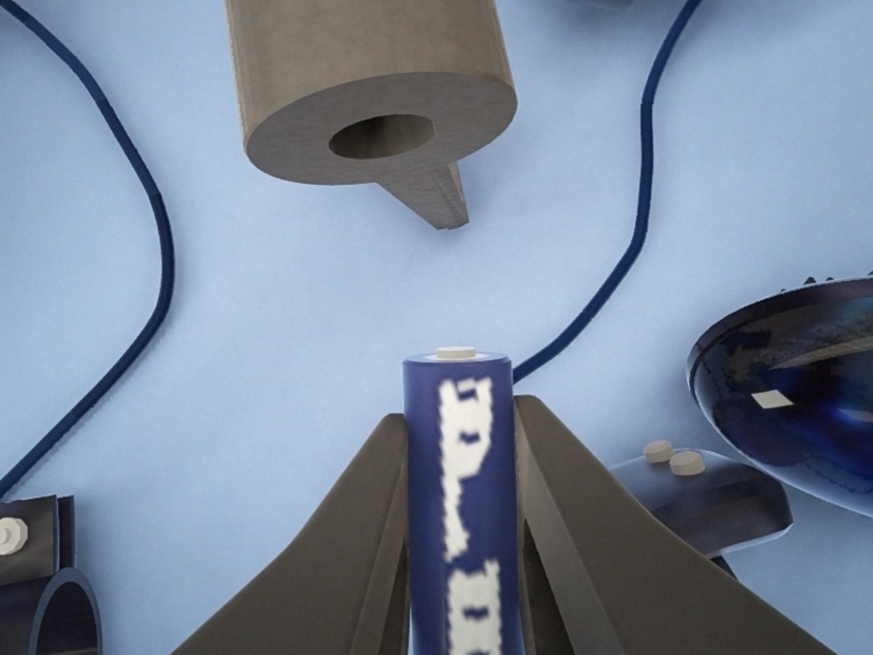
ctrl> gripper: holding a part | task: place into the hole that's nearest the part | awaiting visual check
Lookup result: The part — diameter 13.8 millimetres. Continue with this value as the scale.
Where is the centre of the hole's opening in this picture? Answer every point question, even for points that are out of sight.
x=382, y=138
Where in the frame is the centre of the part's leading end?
x=455, y=348
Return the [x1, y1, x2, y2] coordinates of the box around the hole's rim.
[328, 114, 437, 159]
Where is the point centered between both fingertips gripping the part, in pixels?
x=460, y=441
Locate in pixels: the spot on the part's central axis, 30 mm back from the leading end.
x=465, y=589
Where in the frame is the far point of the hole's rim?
x=387, y=156
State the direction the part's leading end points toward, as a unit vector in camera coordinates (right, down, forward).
[-0.04, -1.00, 0.05]
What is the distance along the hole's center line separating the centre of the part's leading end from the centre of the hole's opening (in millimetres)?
30.2 mm
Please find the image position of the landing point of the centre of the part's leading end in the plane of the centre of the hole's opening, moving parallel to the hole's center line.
x=413, y=129
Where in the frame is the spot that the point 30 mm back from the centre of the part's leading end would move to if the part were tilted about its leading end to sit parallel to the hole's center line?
x=504, y=601
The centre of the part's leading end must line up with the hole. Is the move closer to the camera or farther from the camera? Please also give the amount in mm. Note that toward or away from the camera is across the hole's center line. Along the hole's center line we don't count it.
Farther, 1.2 mm
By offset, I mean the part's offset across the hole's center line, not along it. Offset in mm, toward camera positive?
1.2 mm
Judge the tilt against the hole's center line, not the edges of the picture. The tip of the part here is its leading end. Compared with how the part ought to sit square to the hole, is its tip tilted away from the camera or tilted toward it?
Toward it
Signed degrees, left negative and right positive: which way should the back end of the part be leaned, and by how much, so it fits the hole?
+8.3°
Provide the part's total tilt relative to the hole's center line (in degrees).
12.6°
